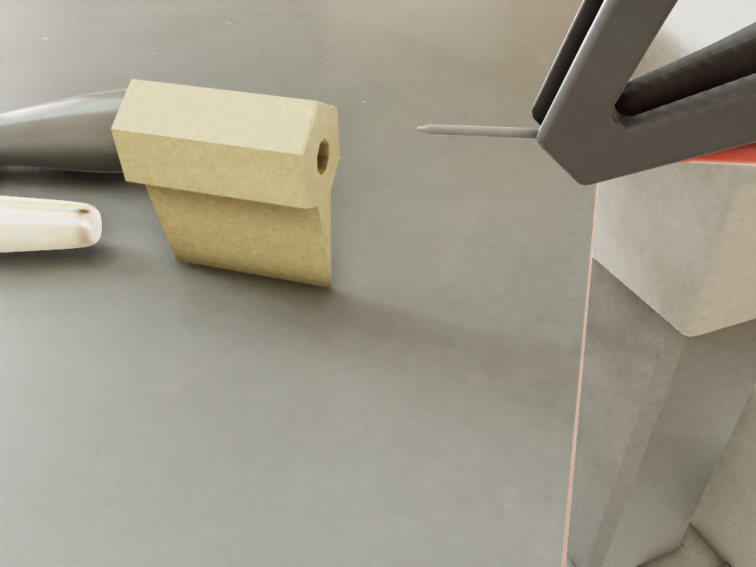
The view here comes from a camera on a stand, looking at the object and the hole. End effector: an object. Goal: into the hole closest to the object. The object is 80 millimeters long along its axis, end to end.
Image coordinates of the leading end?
(417,129)

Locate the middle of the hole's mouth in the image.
(323,156)

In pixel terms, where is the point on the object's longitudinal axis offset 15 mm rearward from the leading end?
(486,131)

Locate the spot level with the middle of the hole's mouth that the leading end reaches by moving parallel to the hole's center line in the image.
(329,118)

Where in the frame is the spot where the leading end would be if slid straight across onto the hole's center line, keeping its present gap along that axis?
(410,168)

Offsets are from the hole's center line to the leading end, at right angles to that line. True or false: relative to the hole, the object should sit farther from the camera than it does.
False

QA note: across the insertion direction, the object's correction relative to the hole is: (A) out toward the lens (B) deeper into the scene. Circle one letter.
A

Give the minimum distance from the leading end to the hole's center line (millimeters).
9
